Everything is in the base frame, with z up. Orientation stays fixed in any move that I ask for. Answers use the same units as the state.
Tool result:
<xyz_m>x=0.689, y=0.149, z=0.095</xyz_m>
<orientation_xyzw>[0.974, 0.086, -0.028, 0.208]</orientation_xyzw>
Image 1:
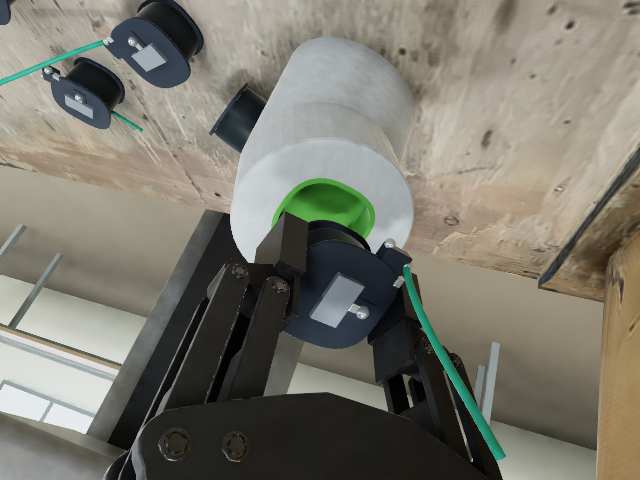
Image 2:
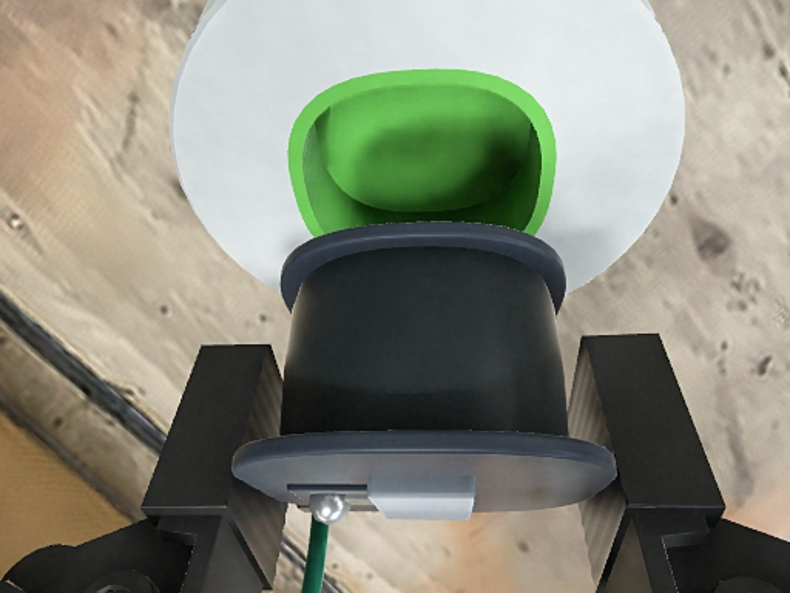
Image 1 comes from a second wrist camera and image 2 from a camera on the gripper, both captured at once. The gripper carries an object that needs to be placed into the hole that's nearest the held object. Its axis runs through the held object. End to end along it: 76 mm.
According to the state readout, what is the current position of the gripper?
x=0.689, y=0.149, z=0.095
